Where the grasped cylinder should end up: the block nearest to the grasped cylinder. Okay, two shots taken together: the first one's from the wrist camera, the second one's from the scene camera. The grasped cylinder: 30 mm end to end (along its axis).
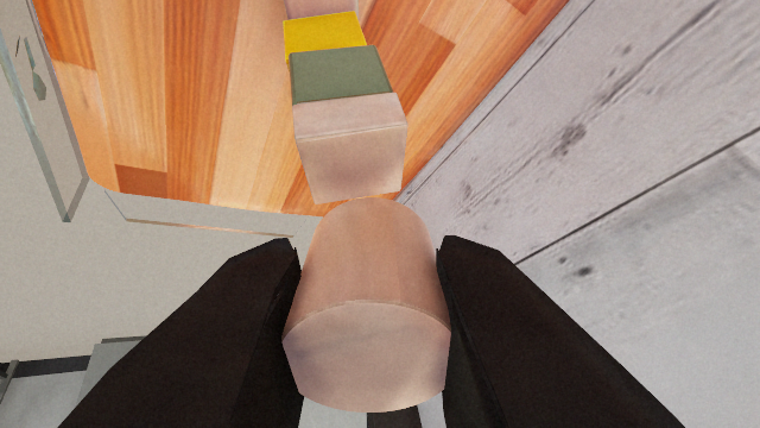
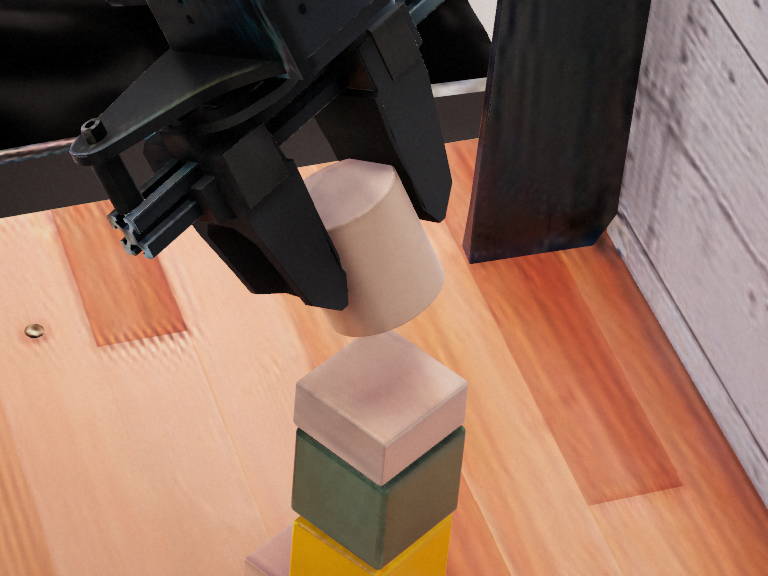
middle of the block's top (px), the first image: (356, 170)
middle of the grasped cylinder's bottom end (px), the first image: (372, 248)
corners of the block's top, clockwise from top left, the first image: (293, 138), (409, 123), (401, 192), (314, 206)
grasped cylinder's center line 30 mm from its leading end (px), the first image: (370, 366)
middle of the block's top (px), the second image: (382, 380)
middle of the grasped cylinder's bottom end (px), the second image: (386, 298)
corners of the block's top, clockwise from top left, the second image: (293, 380), (379, 318), (470, 381), (385, 445)
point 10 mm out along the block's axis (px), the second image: (384, 350)
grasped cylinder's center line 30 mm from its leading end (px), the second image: (335, 193)
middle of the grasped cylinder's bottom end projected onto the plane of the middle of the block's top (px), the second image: (379, 379)
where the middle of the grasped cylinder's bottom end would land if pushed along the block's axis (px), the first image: (355, 169)
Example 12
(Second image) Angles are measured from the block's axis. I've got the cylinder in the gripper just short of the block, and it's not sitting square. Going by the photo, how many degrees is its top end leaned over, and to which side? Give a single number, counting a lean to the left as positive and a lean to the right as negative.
27°
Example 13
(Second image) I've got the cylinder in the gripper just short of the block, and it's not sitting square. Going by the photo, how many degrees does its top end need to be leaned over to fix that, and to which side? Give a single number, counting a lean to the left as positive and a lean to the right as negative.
-27°
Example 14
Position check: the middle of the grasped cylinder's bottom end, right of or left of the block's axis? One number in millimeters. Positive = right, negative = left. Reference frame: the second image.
-1
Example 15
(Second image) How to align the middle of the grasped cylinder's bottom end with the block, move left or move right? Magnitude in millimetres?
right, 1 mm
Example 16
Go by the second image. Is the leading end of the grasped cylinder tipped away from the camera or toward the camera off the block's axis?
toward
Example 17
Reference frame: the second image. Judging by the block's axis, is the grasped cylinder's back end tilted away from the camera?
yes
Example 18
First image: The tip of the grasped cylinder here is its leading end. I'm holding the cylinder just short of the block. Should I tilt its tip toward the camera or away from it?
Toward the camera.
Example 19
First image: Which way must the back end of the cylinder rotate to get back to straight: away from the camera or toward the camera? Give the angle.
Away from the camera, 27°
